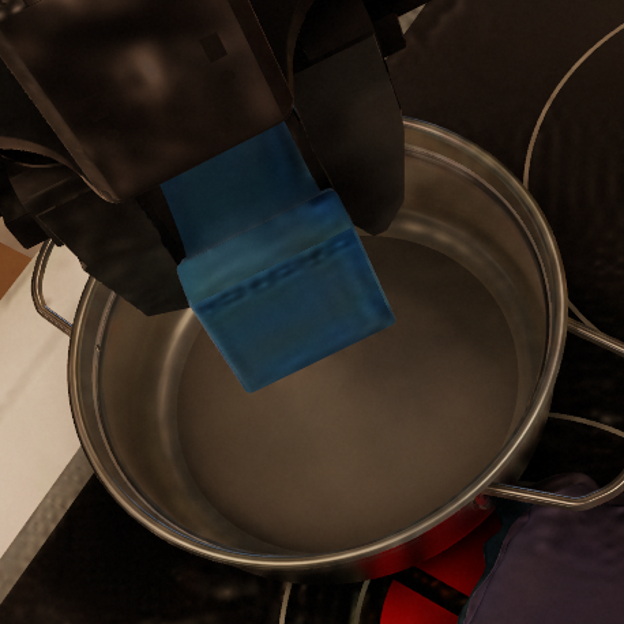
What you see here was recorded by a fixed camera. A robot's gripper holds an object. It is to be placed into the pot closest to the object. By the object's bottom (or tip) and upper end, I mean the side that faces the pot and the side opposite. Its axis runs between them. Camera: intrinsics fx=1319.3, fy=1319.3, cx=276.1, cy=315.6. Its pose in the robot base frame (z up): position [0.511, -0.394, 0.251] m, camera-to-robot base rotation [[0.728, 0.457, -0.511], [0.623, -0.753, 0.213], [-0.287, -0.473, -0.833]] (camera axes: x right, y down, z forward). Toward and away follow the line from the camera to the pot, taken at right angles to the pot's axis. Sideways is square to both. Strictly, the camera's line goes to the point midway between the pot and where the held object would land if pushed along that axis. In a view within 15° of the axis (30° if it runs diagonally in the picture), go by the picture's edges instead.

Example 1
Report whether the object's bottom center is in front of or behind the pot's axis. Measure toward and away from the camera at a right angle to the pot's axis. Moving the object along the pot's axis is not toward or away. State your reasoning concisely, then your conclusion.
Bottom at [270, 243], pot at [304, 318]
Gap along the axis ≈ 13.2 mm
Pushed straight in, it lands at [290, 277]
Its miss has a component of 42.8 px away from the viewer
Scale that way ≈ 4.24 px/mm
Offset = 42.8 / 4.24 = 10.1 mm
Answer: Behind
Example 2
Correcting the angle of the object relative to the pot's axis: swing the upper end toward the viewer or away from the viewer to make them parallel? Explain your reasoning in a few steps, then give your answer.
If it were straight, the object would be seen about 36° from end-on
It's seen about 43° from end-on
Its upper end leans 43 - 36 = 7° away from the viewer, so its bottom points toward the viewer
Answer: Toward
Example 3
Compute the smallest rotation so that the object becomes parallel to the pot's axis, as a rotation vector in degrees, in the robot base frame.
[3, 5, 0]
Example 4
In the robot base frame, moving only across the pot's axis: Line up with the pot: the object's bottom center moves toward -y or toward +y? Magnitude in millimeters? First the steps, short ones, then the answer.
Move to the right ≈ -1.5 mm, along [0.42, 0.91, 0.00]
Move away from the viewer ≈ -10.1 mm, along [-0.91, 0.42, 0.00]
y: -1.5 × 0.91 + -10.1 × 0.42 = -5.6 mm
Answer: 5.6 mm -y
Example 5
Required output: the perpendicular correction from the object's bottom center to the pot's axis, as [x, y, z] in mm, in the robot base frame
[8.5, -5.6, 0.0]
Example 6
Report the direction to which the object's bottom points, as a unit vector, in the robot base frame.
[0.10, -0.06, -0.99]
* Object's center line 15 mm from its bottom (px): [244, 193]
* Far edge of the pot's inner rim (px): [212, 155]
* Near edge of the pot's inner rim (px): [417, 519]
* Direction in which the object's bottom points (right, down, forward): [0.32, 0.56, 0.77]
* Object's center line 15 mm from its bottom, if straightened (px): [246, 199]
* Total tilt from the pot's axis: 6 degrees
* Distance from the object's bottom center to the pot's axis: 10.2 mm
